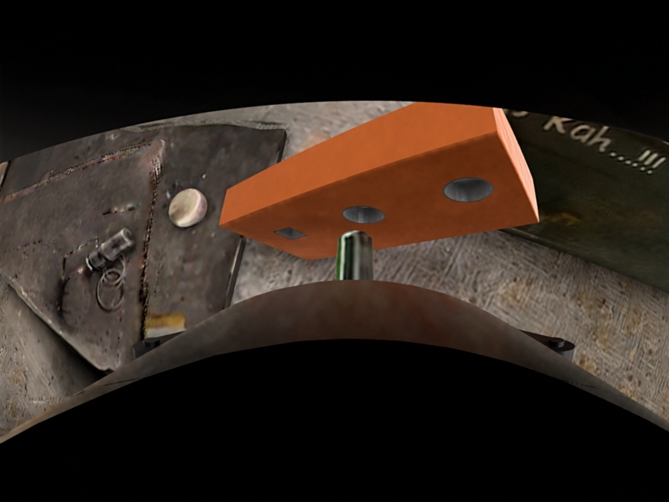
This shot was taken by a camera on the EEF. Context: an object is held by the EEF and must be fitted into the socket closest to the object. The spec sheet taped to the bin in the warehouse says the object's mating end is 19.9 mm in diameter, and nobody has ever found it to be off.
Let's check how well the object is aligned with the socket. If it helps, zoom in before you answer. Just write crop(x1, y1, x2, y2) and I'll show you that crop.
crop(310, 170, 420, 280)
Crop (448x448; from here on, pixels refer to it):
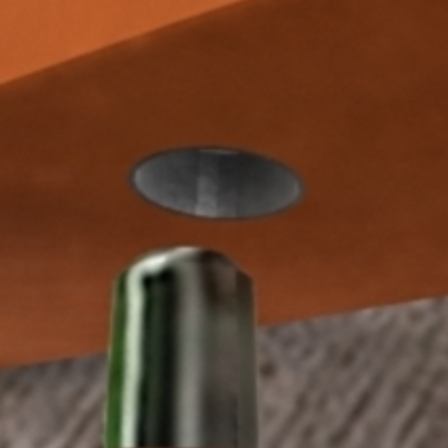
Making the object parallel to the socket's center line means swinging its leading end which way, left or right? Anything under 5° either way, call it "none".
none
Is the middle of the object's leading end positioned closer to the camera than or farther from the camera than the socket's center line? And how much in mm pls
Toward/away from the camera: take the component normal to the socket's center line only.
2 mm closer
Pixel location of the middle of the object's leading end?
(184, 263)
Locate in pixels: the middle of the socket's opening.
(216, 185)
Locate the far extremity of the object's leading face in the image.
(182, 282)
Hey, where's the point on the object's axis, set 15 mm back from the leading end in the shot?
(183, 369)
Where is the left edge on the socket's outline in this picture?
(134, 179)
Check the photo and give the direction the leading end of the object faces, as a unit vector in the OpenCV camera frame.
[0.03, -0.96, 0.27]
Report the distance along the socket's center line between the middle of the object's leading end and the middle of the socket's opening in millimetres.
13 mm
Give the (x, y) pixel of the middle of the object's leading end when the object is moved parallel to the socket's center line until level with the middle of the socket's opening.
(190, 178)
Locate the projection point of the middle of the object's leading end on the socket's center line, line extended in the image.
(210, 270)
